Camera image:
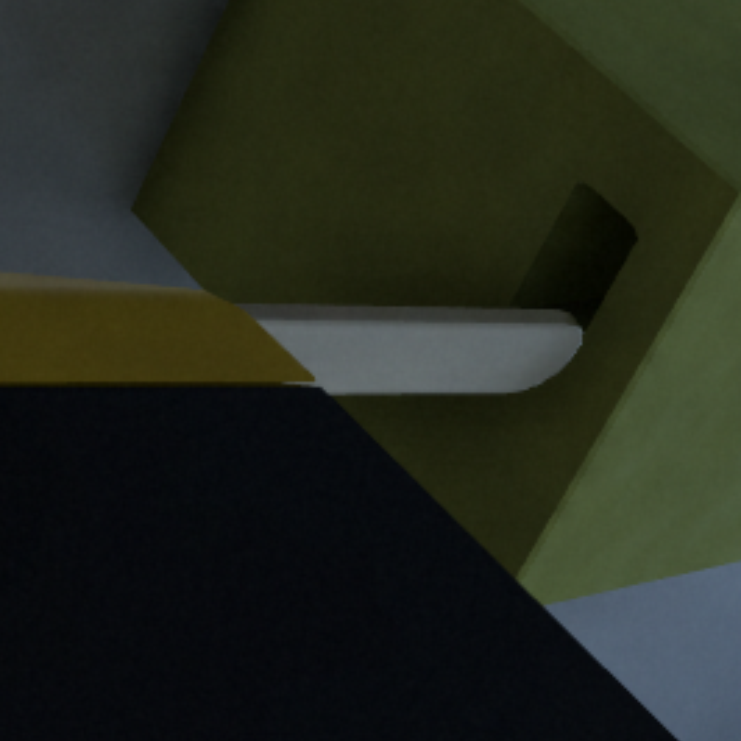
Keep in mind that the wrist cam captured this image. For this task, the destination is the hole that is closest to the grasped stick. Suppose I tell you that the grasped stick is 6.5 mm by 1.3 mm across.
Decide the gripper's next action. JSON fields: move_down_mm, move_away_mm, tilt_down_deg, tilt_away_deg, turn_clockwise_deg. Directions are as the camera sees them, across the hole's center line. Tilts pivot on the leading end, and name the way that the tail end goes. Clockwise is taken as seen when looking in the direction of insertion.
{"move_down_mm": -4.5, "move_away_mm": -0.1, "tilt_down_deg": 5, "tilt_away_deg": -3, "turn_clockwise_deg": -10}
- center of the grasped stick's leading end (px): (567, 351)
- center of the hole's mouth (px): (571, 274)
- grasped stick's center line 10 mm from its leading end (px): (447, 351)
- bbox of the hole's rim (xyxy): [503, 176, 641, 372]
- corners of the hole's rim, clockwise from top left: (580, 176), (641, 232), (562, 372), (503, 315)
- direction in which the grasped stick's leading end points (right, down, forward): [0.80, 0.08, 0.60]
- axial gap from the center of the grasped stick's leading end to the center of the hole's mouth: 1.2 mm
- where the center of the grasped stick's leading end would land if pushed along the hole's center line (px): (580, 350)
